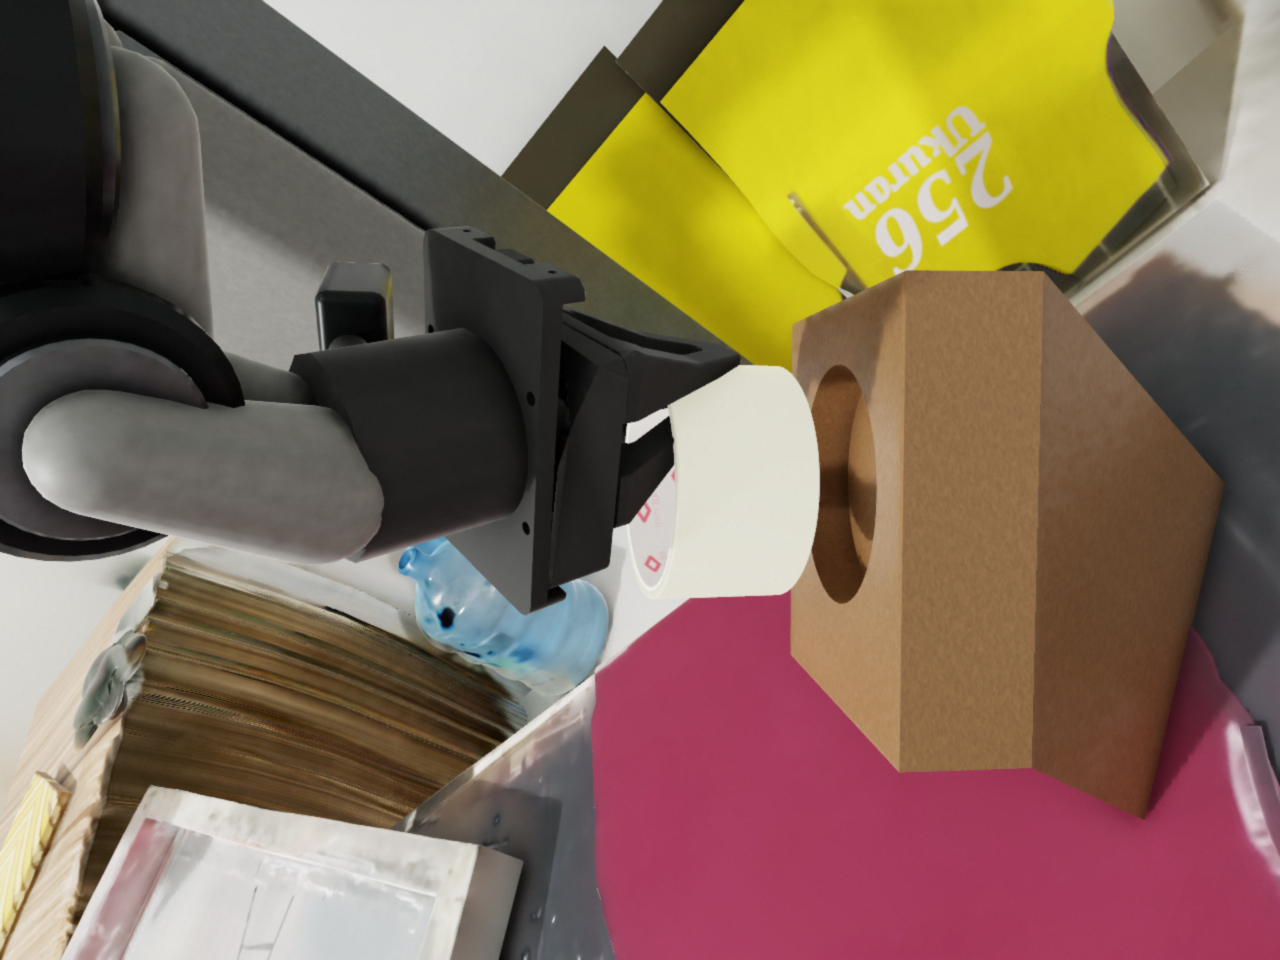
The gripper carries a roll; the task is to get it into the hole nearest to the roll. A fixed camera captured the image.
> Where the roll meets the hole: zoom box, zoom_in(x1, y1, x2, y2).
zoom_in(560, 240, 970, 650)
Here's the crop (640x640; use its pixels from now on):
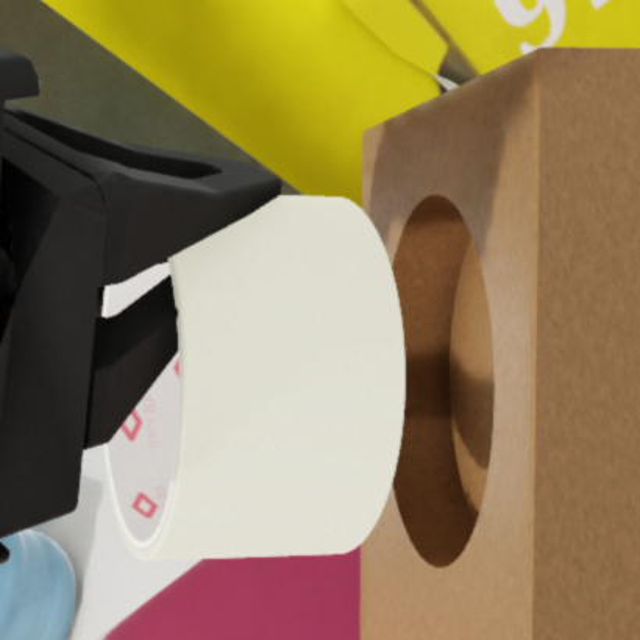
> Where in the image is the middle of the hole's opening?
(430, 381)
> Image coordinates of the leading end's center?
(331, 375)
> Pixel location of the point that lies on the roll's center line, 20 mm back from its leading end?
(251, 375)
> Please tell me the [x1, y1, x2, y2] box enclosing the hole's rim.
[381, 195, 494, 566]
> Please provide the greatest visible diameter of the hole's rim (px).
371
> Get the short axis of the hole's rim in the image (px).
112
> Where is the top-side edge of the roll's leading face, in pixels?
(330, 198)
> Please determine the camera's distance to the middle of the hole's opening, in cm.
33.1 cm
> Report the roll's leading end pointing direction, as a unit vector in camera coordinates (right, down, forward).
[0.98, 0.00, 0.22]
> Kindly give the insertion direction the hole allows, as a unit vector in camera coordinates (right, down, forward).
[1.00, -0.01, 0.07]
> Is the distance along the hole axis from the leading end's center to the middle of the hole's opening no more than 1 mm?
no
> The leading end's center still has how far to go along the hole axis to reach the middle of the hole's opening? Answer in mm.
25 mm
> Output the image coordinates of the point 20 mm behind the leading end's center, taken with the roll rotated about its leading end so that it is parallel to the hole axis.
(248, 376)
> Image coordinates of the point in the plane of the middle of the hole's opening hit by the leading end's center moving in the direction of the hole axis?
(431, 374)
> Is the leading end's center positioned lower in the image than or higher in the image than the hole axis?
higher
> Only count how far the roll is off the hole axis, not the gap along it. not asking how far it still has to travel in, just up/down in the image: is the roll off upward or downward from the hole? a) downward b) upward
b
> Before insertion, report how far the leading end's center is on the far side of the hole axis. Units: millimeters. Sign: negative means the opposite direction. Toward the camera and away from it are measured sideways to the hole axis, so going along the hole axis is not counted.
-1
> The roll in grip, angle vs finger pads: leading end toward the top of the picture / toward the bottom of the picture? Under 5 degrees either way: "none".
none
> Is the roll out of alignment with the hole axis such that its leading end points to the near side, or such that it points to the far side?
far side
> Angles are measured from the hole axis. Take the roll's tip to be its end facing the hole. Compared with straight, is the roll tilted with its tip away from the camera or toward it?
It's tilted with its tip away from the camera.
